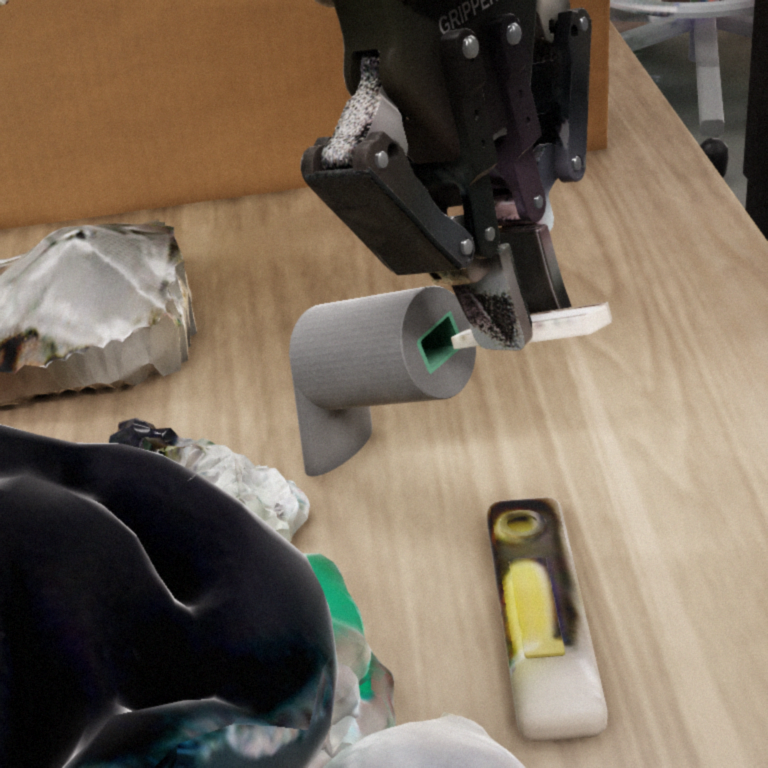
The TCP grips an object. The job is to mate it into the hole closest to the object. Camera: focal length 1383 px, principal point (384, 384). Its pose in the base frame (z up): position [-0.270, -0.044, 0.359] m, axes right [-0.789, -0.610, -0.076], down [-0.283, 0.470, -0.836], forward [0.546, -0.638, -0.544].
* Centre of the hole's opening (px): (440, 342)
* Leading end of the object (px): (461, 338)
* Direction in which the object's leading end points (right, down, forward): [-0.73, 0.09, 0.68]
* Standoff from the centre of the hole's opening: 7.5 mm
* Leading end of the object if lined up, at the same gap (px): (456, 340)
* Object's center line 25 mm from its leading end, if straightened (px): (517, 331)
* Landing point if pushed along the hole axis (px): (445, 340)
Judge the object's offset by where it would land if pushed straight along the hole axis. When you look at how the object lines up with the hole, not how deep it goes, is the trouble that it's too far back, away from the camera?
Yes
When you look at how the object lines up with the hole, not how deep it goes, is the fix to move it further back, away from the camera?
No
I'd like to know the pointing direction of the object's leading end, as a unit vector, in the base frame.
[0.92, 0.05, -0.39]
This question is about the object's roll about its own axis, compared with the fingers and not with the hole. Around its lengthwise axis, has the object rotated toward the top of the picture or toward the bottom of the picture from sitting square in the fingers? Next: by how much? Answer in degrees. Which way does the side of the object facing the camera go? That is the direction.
13° up
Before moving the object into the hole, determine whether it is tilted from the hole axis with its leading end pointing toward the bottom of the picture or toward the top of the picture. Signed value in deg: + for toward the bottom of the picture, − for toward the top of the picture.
1
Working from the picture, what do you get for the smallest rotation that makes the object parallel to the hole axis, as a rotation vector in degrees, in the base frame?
[0, 0, 0]
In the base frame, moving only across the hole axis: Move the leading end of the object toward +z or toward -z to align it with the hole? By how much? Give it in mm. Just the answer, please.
0.8 mm +z
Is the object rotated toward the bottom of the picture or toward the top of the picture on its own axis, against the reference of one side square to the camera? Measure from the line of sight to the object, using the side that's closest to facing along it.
Down
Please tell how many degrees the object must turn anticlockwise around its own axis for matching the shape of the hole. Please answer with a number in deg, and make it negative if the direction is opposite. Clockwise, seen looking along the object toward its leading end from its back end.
11
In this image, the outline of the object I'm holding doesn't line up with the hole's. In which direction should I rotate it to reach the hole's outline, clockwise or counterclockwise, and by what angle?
Counterclockwise, 11°.
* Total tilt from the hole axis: 1°
